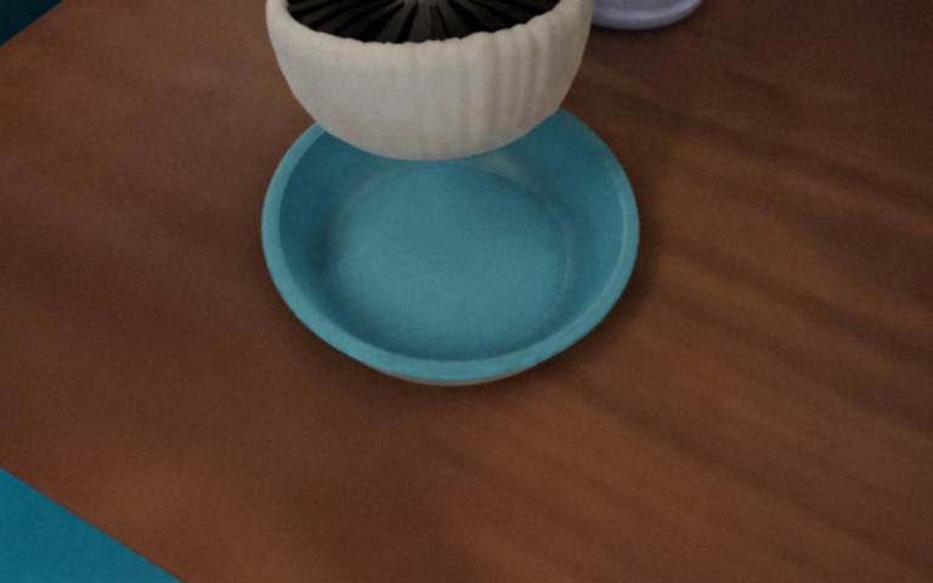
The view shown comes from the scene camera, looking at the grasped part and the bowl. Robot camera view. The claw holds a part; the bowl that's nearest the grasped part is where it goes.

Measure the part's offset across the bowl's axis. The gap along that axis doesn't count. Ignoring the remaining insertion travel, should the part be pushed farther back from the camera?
Yes.

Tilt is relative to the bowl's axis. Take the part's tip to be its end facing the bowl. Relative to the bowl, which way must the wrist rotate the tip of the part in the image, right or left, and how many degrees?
Left, 4 degrees

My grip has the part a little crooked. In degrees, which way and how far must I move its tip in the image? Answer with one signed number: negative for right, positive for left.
4°

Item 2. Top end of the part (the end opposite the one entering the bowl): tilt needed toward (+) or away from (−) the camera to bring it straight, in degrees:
16°

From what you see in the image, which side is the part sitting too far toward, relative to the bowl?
The left

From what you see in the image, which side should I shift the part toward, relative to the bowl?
The right

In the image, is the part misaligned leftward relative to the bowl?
Yes
